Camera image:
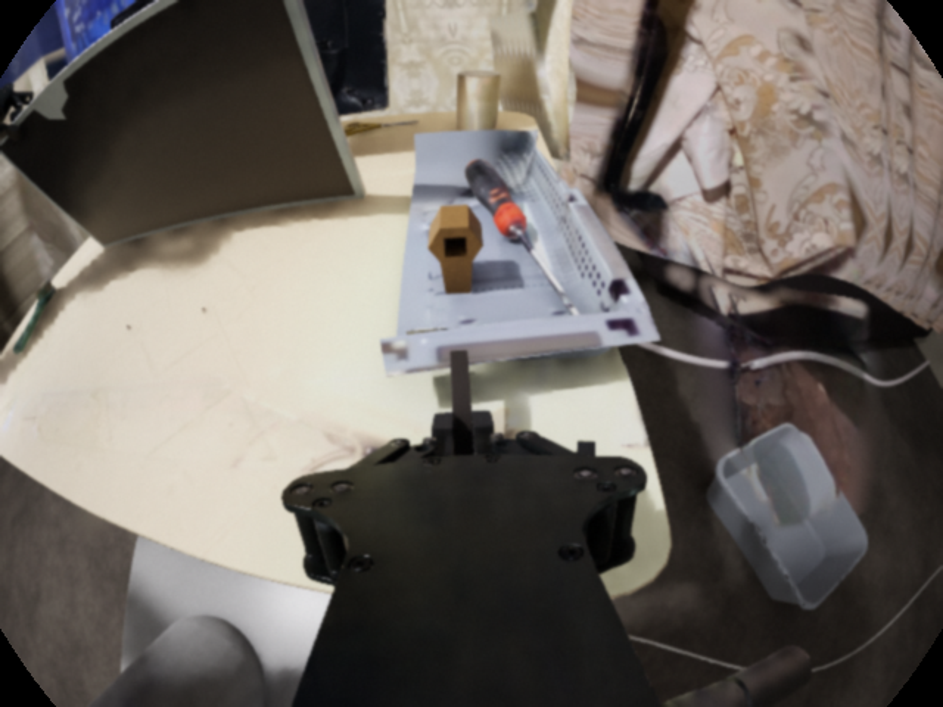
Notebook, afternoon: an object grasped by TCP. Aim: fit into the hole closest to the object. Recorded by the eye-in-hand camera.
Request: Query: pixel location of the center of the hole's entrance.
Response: [455, 247]

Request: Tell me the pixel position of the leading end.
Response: [459, 355]

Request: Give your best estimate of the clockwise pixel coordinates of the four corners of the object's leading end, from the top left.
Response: [449, 350], [467, 349], [468, 359], [451, 360]

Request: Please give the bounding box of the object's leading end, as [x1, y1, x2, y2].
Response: [449, 349, 468, 360]

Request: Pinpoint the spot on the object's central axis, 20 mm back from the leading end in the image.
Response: [460, 396]

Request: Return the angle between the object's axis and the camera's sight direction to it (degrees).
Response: 60

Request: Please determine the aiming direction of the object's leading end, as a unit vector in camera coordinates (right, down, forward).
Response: [-0.05, -0.87, 0.50]

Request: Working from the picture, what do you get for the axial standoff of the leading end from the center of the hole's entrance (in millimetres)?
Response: 81.0

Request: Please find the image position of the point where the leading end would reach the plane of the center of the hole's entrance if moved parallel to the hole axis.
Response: [458, 249]

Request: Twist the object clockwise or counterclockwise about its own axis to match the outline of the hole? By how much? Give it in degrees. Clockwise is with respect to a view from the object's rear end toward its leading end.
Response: Can't tell exactly from this view: probably between 19° clockwise and 10° counterclockwise. I'd look again from closer, or from another side.

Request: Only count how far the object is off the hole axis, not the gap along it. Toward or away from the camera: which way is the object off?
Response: Away from the camera

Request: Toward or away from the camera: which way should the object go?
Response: Toward the camera

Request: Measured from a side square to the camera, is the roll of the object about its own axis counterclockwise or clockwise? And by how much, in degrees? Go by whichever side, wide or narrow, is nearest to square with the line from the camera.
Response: Unclear from this view: probably between 22° clockwise and 7° counterclockwise. I'd look again from closer, or from another side.

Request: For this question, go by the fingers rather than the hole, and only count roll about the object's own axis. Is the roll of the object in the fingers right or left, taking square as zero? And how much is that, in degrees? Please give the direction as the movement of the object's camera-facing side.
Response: Can't tell exactly from this view: probably between 24° left and 6° right. I'd look again from closer, or from another side.

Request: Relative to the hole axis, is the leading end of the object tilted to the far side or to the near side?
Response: Near side

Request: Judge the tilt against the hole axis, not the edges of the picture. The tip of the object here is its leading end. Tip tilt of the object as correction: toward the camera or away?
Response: As correction, the tip should be tilted 9° away from the camera.
